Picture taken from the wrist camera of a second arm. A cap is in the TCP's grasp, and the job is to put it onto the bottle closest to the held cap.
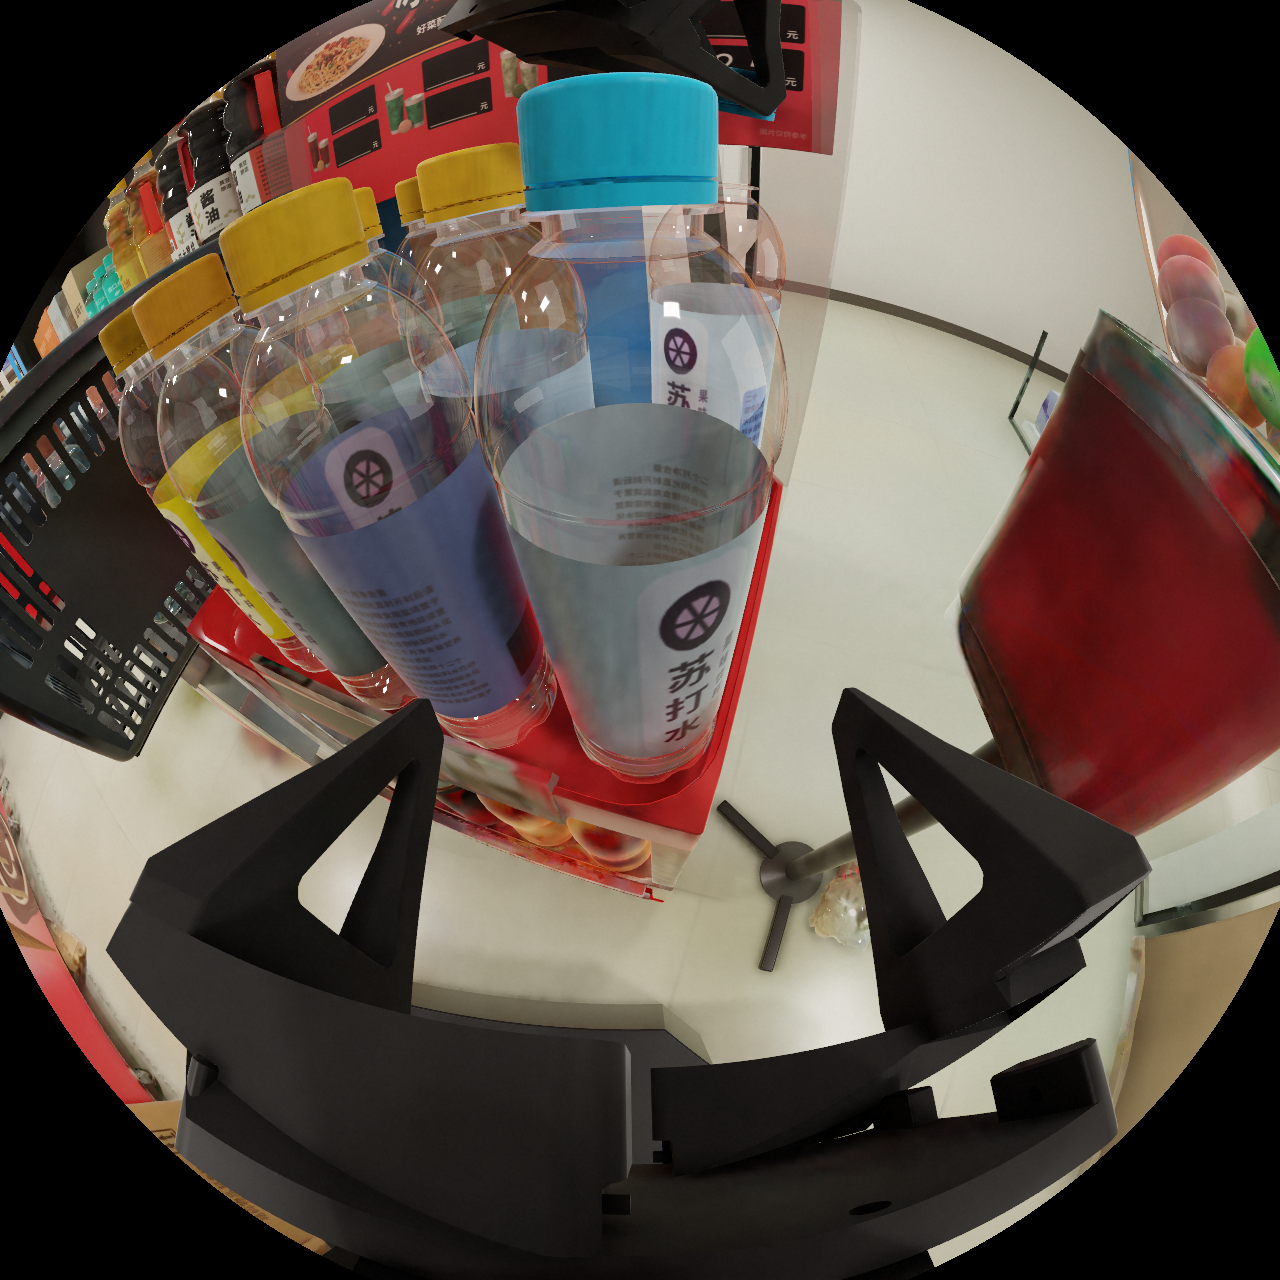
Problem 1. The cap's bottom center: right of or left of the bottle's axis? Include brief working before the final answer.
Bottom at (736, 112), bottle at (721, 145)
Gap along the axis ≈ 16.4 mm
Pushed straight on, it lands at (735, 146)
Its miss has a component of 14.2 px right
Scale that way ≈ 2.53 px/mm
Offset = 14.2 / 2.53 = 5.6 mm
Answer: right

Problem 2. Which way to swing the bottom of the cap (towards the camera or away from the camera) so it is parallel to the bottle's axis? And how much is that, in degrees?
10° towards

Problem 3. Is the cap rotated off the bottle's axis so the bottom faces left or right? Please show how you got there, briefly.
Bottom at (736, 112)
10 mm back along its center line: (740, 92)
If it were straight, that would be at (736, 92)
The difference has a component of 3.7 px right
At about 2.62 px/mm, that's 3.7 / 2.62 = 1.4 mm
Its top leans asin(1.4 / 10) = 8° that way, so its bottom points left
Answer: left

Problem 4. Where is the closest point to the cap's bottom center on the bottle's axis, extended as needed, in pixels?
(721, 111)
